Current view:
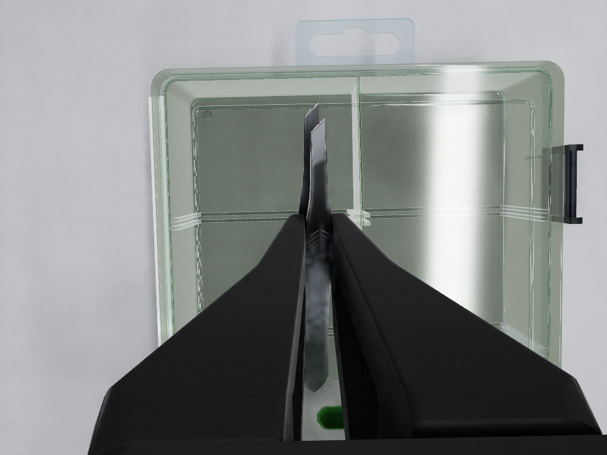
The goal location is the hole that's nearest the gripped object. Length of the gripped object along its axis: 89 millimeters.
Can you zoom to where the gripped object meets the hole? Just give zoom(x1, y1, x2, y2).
zoom(240, 295, 400, 455)
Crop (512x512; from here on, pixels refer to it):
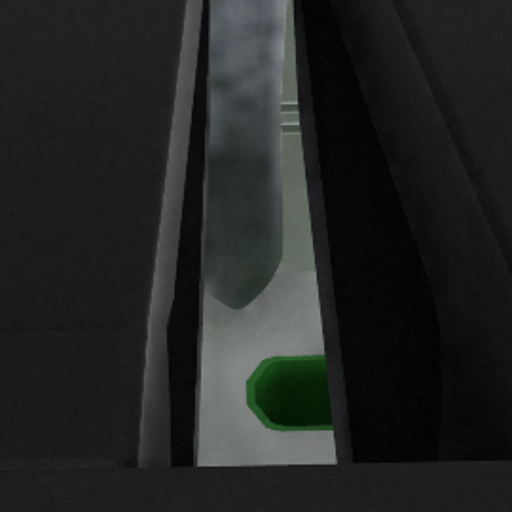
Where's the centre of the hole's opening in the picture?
[314, 392]
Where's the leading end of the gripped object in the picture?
[237, 301]
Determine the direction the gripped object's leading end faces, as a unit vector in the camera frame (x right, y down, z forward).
[0.01, 0.76, 0.65]
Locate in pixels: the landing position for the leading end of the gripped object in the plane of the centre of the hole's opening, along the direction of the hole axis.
[237, 341]
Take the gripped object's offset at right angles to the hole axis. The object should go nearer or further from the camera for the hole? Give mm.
Nearer, 5.2 mm.
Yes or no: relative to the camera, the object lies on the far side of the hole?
Yes
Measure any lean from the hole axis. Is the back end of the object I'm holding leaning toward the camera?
Yes.
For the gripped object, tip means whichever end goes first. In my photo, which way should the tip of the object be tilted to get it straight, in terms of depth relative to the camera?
Toward the camera
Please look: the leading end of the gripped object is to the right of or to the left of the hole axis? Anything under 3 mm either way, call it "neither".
left
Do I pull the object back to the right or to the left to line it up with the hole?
right
